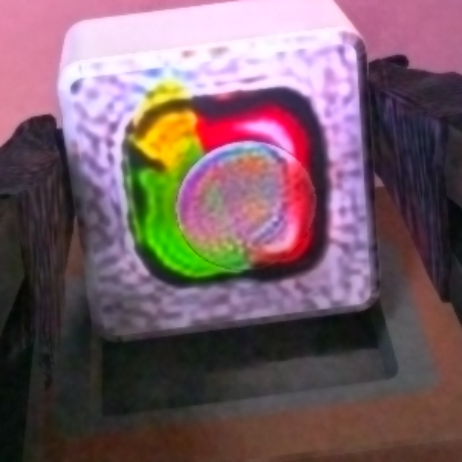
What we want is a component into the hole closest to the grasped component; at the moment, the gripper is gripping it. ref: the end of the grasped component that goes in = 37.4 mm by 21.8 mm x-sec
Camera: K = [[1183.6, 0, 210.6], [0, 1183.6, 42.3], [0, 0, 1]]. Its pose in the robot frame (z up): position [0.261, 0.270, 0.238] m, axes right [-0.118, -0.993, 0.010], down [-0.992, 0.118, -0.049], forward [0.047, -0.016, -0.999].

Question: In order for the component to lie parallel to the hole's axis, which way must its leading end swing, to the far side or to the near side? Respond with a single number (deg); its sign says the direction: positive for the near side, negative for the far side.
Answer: -16

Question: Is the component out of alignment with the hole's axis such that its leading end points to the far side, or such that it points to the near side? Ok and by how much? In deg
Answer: 16° to the near side

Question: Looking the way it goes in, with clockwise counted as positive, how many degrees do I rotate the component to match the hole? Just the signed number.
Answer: +2

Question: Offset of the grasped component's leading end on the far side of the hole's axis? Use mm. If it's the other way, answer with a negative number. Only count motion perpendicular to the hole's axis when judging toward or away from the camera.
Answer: 3.5

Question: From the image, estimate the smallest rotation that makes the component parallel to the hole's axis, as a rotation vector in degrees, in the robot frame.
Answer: [0, -16, 1]

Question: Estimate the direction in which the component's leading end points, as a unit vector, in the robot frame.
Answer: [-0.95, 0.01, -0.31]

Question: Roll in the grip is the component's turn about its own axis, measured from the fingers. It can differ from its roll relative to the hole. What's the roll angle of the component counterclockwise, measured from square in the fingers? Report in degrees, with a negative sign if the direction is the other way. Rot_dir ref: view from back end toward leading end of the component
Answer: 0

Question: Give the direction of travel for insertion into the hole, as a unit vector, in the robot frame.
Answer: [-0.83, 0.00, -0.55]
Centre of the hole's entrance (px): (237, 330)
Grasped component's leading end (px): (233, 294)
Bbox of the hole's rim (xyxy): [89, 253, 402, 418]
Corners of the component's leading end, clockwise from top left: (101, 276), (350, 245), (381, 314), (99, 349)
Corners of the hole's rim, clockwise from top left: (91, 287), (366, 253), (402, 379), (89, 418)
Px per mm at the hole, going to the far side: 5.4
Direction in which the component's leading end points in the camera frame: [0.10, 0.96, 0.26]
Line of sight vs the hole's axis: 45°
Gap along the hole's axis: 3.4 mm
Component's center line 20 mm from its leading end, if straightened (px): (220, 176)
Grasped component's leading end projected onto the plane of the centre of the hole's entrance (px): (235, 312)
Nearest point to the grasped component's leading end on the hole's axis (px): (235, 312)
